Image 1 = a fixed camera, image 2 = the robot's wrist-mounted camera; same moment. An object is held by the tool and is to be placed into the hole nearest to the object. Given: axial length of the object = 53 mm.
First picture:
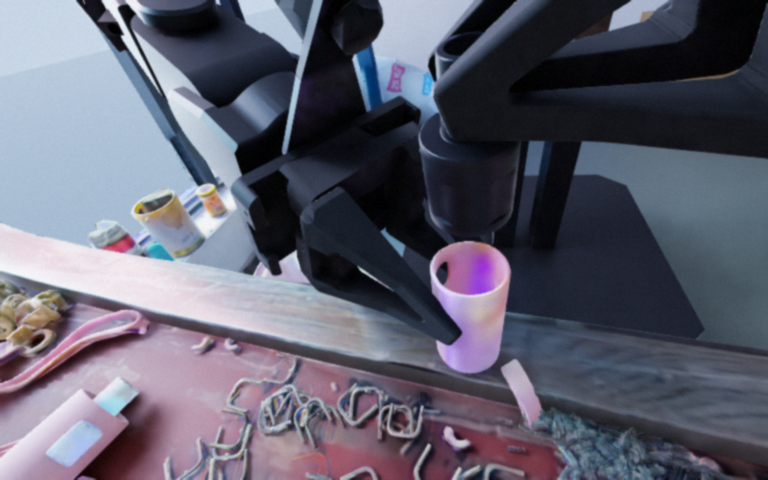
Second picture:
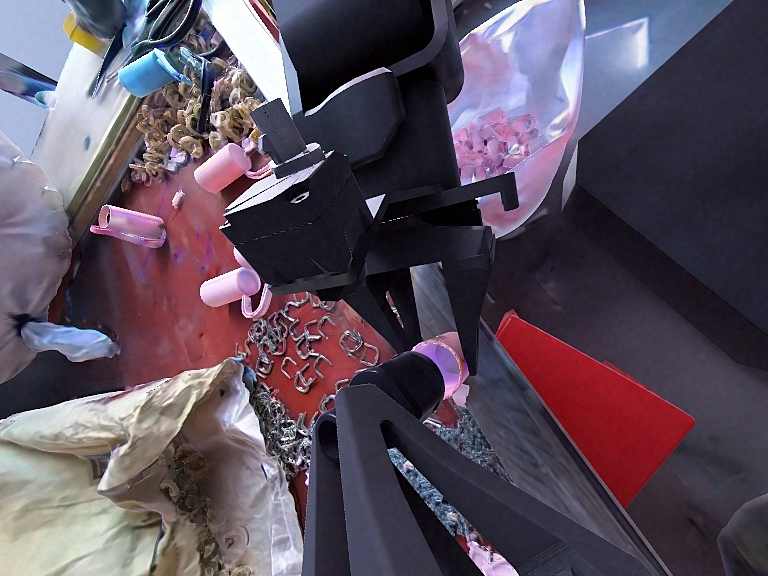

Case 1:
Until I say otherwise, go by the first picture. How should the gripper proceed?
Swing the object's rear end 10° away from the viewer, pivoting on its leading end. Move the object 0.6 mm toward the viewer. Then push it straight in.
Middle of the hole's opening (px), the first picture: (469, 266)
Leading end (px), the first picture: (470, 207)
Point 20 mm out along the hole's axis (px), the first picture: (470, 228)
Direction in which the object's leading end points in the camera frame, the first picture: [0.21, 0.62, 0.76]
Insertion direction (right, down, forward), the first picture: [0.15, 0.74, 0.66]
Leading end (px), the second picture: (415, 381)
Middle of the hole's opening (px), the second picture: (432, 370)
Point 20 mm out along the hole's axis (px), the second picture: (421, 378)
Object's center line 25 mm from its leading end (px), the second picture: (384, 403)
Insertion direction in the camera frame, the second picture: [0.42, 0.06, 0.90]
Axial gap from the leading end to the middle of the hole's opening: 28.8 mm
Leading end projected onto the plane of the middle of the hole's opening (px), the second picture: (433, 369)
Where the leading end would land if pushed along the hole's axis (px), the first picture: (468, 265)

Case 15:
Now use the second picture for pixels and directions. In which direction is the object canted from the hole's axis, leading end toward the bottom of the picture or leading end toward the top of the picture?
Up

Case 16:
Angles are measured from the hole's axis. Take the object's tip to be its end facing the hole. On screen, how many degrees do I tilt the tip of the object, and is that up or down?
5°, down
